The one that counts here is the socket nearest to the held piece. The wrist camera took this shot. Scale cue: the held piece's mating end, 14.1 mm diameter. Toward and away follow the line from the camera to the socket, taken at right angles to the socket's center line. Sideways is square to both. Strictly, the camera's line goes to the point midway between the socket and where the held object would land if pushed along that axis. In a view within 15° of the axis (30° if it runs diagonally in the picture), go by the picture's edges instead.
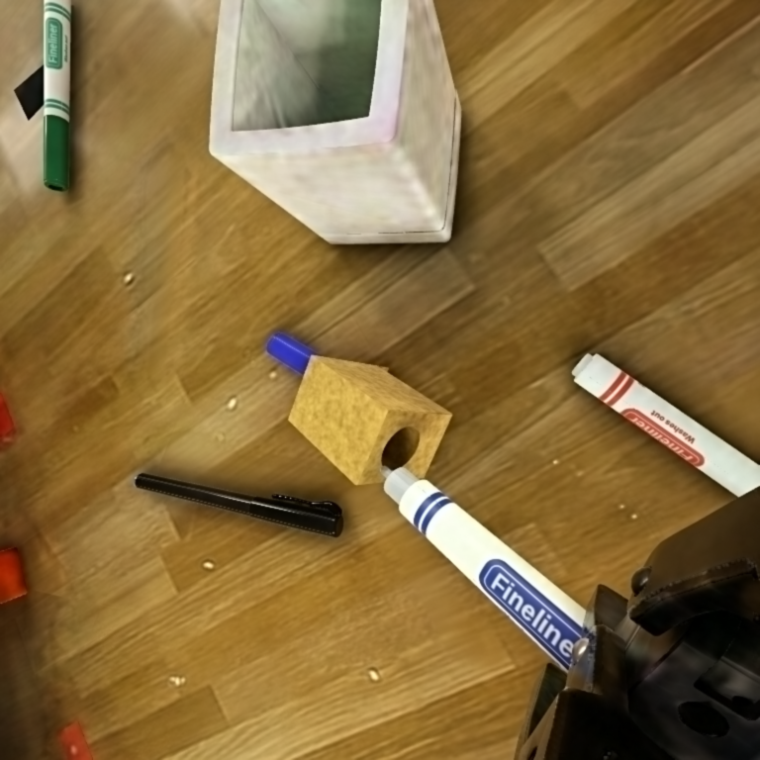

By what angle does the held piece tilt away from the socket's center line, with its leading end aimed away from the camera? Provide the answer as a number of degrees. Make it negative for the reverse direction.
1
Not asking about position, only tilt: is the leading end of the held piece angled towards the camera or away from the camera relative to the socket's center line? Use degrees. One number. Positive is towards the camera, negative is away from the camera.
-1
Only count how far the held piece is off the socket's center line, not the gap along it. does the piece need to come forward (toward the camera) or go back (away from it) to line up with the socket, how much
back, 4.3 mm
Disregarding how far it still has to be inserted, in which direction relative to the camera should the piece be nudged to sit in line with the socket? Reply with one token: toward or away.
away
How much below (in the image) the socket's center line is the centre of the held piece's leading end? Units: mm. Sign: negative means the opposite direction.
10.0
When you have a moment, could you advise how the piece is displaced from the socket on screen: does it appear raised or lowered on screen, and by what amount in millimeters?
Lowered, 10.0 mm
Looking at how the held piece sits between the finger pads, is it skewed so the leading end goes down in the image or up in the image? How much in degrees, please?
down, 1 degree
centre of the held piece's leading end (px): (381, 467)
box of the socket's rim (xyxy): [381, 426, 419, 470]
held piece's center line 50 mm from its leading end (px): (488, 563)
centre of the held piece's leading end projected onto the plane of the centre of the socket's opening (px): (379, 465)
